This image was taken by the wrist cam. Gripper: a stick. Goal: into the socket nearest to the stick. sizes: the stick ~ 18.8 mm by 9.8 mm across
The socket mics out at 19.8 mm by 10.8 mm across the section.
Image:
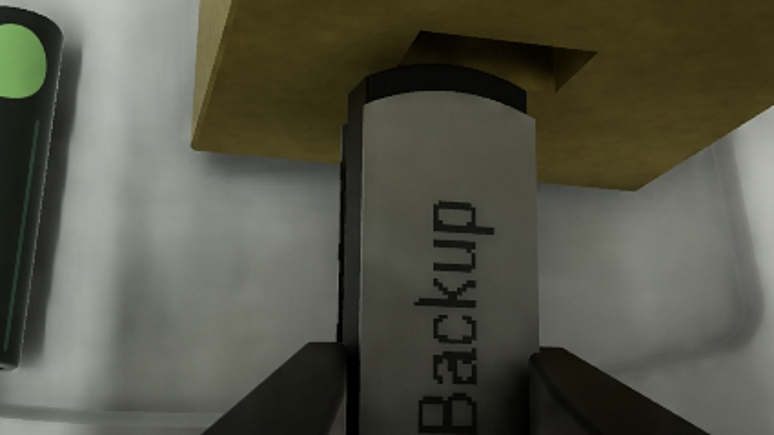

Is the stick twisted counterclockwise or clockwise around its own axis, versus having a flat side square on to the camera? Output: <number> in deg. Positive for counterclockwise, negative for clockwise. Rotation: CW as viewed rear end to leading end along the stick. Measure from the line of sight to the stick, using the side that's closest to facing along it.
-20
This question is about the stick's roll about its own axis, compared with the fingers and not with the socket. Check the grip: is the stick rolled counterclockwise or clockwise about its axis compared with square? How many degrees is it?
clockwise, 15 deg
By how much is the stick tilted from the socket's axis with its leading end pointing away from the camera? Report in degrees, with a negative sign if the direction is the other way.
-8
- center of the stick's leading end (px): (436, 73)
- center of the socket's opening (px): (492, 63)
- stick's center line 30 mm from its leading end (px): (435, 351)
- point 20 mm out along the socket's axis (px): (500, 239)
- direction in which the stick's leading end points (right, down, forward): [0.03, -0.98, 0.20]
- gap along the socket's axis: 1 mm
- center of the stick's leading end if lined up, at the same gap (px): (492, 71)
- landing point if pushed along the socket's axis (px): (436, 65)
